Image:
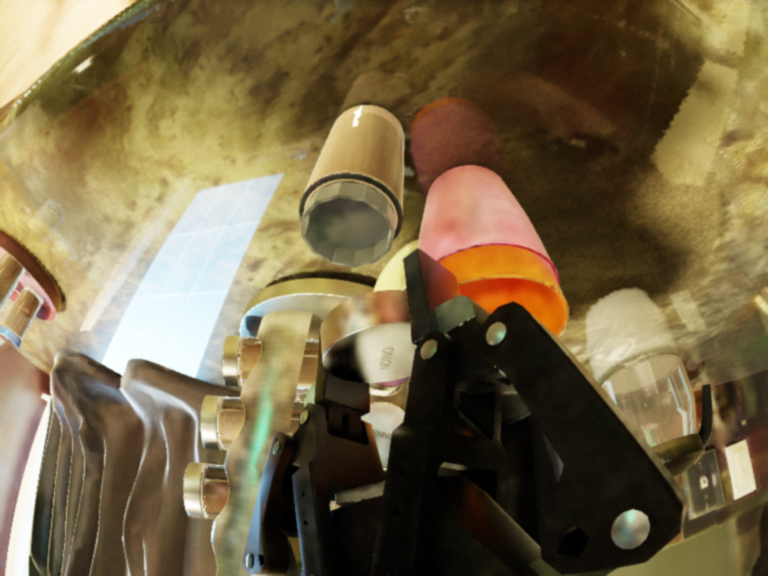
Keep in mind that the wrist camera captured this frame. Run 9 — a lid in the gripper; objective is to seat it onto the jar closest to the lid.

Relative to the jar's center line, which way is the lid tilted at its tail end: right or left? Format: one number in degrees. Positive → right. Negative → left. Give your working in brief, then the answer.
Leading end at [380, 327]
10 mm back along its center line: [384, 351]
If it were straight, that would be at [378, 351]
The difference has a component of 6.2 px right
At about 2.89 px/mm, that's 6.2 / 2.89 = 2.1 mm
Its tail end leans asin(2.1 / 10) = 12° that way, so its leading end points left
=> 12
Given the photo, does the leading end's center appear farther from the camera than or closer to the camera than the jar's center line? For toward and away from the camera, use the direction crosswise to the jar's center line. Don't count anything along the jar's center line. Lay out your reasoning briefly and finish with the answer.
Leading end at [380, 327], jar at [346, 234]
Gap along the axis ≈ 32.0 mm
Pushed straight on, it lands at [385, 263]
Its miss has a component of 24.4 px farther from the camera
Scale that way ≈ 1.78 px/mm
Offset = 24.4 / 1.78 = 13.7 mm
=> Farther
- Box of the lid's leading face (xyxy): [320, 289, 438, 356]
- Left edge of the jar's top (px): [299, 228]
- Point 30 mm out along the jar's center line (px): [335, 293]
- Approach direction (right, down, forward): [0.06, -0.76, 0.64]
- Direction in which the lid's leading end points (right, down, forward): [-0.16, -0.77, 0.62]
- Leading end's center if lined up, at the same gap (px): [334, 298]
